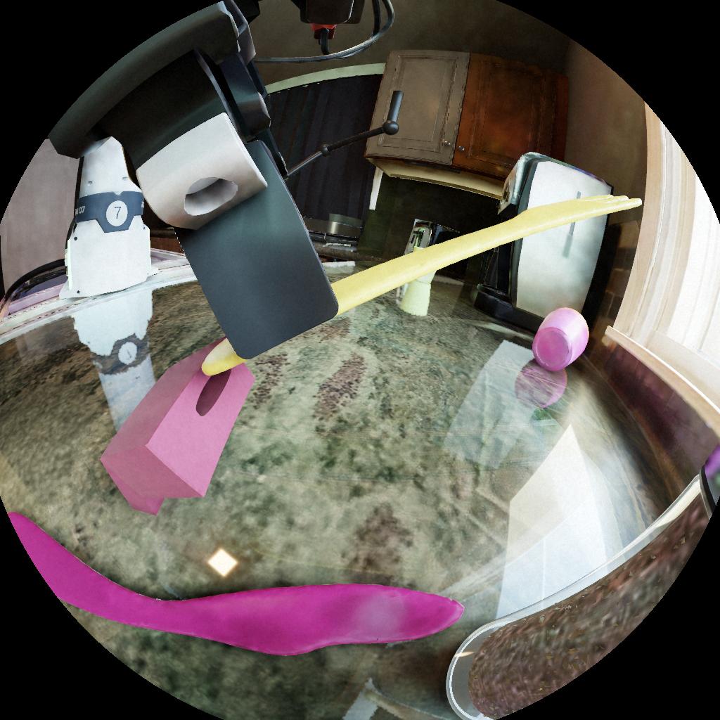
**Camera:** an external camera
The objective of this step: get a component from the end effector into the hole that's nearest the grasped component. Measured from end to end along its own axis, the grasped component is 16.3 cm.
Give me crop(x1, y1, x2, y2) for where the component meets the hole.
crop(30, 170, 430, 570)
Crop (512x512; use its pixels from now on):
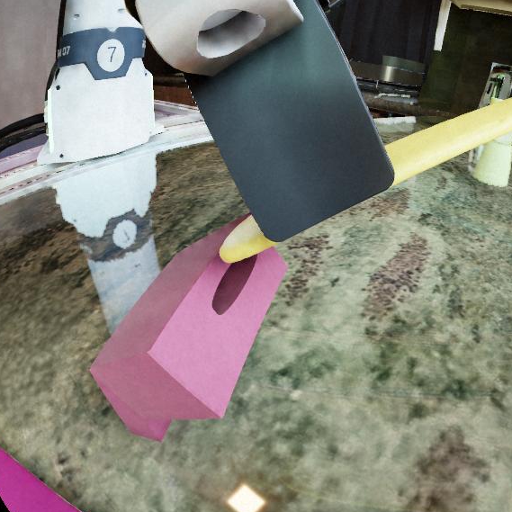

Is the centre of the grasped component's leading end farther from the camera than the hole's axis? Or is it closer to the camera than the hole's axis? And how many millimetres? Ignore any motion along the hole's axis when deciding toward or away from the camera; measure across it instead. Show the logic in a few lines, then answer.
Leading end at x=225, y=247, hole at x=236, y=276
Gap along the axis ≈ 2.6 mm
Pushed straight in, it lands at x=217, y=250
Its miss has a component of 7.1 px closer to the camera
Scale that way ≈ 2.86 px/mm
Offset = 7.1 / 2.86 = 2.5 mm
=> 2.5 mm closer

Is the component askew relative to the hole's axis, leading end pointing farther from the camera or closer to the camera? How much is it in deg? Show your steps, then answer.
If it were straight, the component would be seen about 48° from end-on
It's seen about 55° from end-on
Its rear end leans 55 - 48 = 7° farther from the camera, so its leading end points closer to the camera
=> 7° closer

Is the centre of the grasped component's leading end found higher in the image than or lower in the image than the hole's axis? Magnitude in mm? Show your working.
Leading end at x=225, y=247, hole at x=236, y=276
Gap along the axis ≈ 2.6 mm
Pushed straight in, it lands at x=217, y=250
Its miss has a component of 31.5 px up in the image
Scale that way ≈ 4.41 px/mm
Offset = 31.5 / 4.41 = 7.1 mm
=> 7.1 mm higher

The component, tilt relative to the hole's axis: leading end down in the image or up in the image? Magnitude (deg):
3° down

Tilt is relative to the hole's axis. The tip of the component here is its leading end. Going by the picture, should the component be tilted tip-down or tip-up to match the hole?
tip-up
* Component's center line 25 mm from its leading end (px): x=318, y=196
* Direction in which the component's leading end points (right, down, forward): [-0.91, 0.40, 0.08]
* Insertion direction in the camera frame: [-0.93, 0.33, 0.19]
